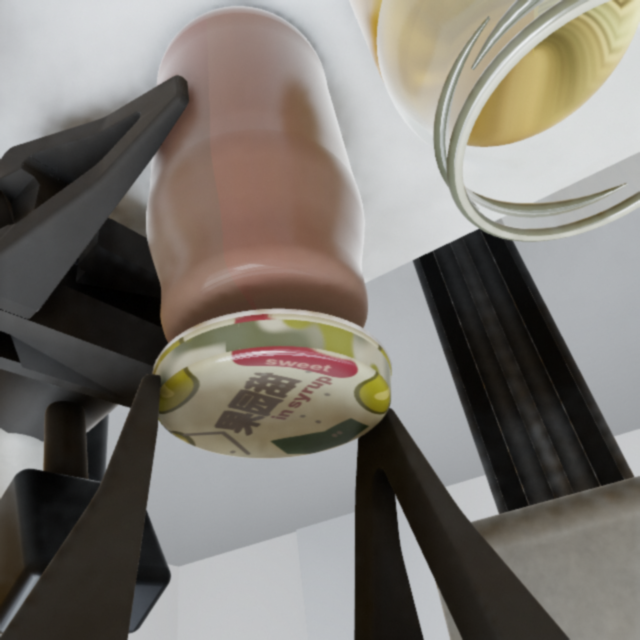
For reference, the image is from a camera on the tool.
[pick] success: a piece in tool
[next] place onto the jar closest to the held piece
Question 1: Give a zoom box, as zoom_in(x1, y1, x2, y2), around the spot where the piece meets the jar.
zoom_in(110, 200, 480, 570)
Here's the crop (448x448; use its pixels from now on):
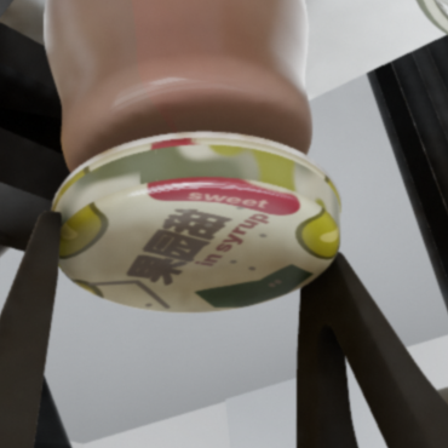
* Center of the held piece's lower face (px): (199, 216)
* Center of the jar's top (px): (192, 160)
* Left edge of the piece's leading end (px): (55, 224)
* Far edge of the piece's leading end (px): (205, 278)
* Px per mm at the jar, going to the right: 4.8
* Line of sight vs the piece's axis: 59 degrees
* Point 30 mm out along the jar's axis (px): (206, 293)
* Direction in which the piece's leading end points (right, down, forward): [-0.07, -0.80, 0.60]
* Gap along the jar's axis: 10.3 mm
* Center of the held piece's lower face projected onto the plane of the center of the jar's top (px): (195, 176)
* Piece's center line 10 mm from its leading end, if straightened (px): (203, 259)
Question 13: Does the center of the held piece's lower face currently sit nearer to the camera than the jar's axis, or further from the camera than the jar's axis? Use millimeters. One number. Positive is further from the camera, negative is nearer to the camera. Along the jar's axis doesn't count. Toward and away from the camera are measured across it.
5.7
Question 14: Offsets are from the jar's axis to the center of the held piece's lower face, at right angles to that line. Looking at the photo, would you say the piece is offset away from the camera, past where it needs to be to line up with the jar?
Yes
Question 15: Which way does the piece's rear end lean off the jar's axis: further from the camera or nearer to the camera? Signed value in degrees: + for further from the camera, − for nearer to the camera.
1
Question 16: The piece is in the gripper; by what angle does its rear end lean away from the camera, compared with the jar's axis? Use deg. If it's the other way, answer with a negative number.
1
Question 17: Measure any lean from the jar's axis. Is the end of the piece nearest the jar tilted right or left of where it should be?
right
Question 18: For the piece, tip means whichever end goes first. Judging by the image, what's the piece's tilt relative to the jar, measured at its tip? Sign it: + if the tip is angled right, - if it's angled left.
4°
